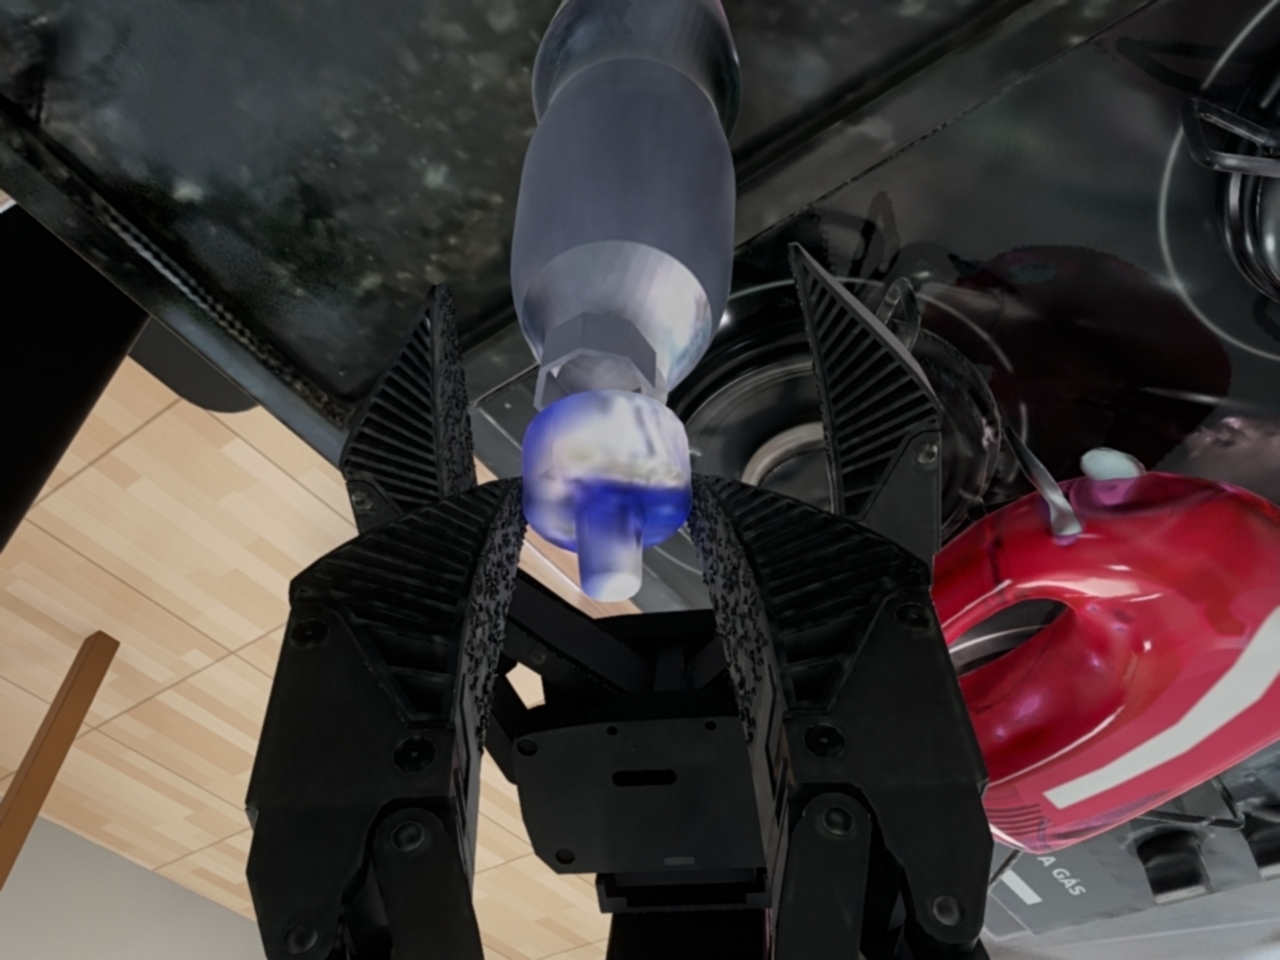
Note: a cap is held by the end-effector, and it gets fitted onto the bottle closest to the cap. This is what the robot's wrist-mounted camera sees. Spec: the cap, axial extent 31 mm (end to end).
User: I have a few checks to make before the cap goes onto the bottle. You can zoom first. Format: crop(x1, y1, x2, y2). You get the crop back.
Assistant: crop(370, 270, 770, 670)
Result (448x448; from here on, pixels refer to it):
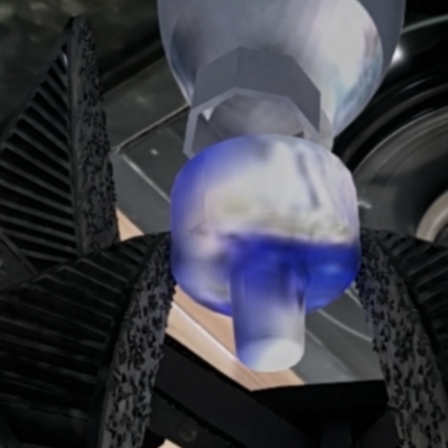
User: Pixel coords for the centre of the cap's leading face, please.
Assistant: (263, 195)
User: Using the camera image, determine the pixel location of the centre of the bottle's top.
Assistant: (250, 143)
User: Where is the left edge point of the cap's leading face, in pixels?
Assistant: (170, 193)
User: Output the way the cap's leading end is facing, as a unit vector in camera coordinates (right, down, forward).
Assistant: [-0.05, -0.78, 0.63]
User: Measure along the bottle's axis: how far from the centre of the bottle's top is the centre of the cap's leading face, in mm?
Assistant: 20.4 mm
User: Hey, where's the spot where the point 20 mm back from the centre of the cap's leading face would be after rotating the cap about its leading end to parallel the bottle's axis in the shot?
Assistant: (255, 282)
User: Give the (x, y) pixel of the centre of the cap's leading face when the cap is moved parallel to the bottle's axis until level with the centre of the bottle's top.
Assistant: (270, 118)
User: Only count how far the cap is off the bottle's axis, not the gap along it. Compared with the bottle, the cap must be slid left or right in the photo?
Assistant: Left
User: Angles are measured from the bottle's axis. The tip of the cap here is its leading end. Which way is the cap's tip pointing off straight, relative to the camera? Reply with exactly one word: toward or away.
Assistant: toward
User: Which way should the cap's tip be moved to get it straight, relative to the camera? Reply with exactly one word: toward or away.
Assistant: away
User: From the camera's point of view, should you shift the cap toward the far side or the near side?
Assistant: The far side
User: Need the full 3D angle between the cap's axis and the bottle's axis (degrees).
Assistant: 10
